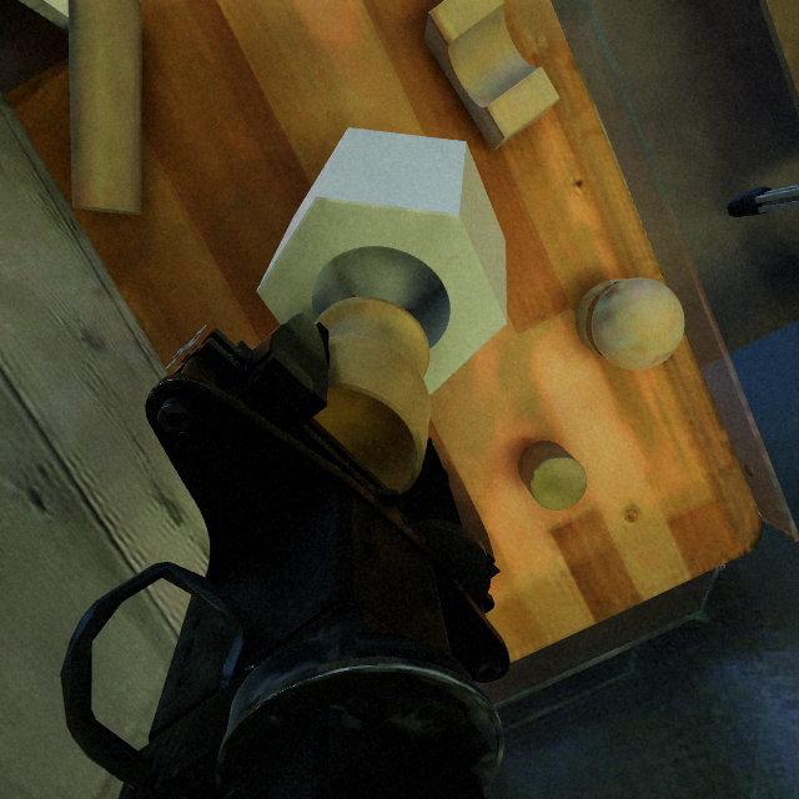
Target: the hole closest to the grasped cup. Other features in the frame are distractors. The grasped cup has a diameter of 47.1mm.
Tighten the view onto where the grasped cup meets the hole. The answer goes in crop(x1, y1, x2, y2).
crop(150, 240, 560, 650)
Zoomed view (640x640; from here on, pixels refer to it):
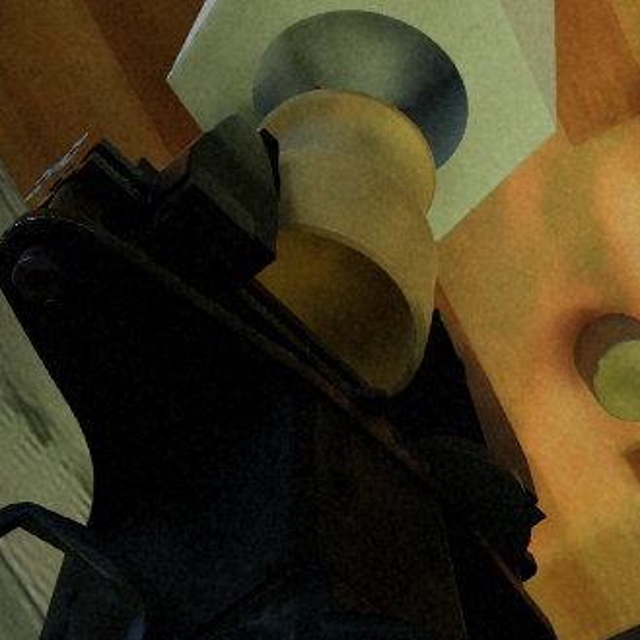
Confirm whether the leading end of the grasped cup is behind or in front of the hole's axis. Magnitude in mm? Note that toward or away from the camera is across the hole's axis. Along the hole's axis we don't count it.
12 mm behind
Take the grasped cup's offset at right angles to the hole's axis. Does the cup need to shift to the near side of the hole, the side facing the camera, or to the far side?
near
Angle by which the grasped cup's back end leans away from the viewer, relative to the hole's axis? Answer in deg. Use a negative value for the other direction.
-10
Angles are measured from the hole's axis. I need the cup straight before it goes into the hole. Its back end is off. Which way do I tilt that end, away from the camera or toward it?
Away from the camera.
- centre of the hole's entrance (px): [359, 107]
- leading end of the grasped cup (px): [341, 174]
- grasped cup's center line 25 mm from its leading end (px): [324, 235]
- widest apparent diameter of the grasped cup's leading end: 190 px
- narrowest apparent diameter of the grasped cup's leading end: 162 px
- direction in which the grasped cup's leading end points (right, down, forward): [0.10, -0.56, 0.82]
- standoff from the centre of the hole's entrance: 11 mm
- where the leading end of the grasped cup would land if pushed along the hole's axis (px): [348, 145]
